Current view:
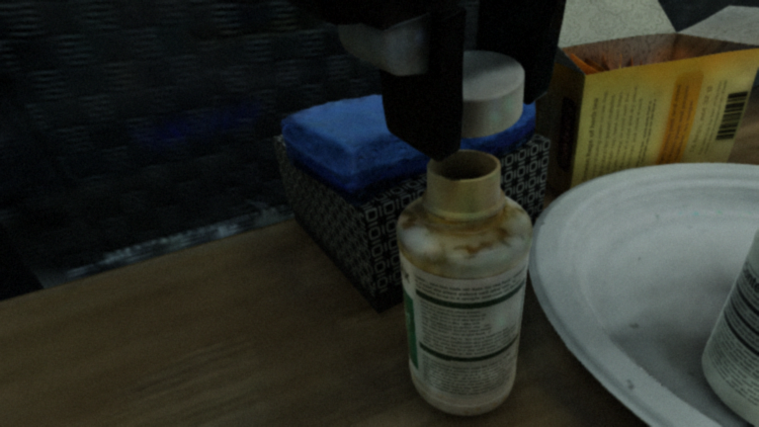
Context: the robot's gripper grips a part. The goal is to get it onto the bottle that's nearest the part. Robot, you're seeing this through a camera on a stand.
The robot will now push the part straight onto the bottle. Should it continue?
Not yet. Swing the part's top 13° away from the camera, pivoting on its leading end. Move the part 1.9 mm left and 1.1 mm towards the camera. Then slide it straight on.
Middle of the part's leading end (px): [470, 109]
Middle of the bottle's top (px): [463, 164]
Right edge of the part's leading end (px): [522, 108]
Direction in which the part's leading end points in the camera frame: [0.13, 0.71, 0.70]
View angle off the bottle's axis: 64°
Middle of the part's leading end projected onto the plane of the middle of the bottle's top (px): [469, 162]
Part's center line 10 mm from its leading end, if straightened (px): [471, 73]
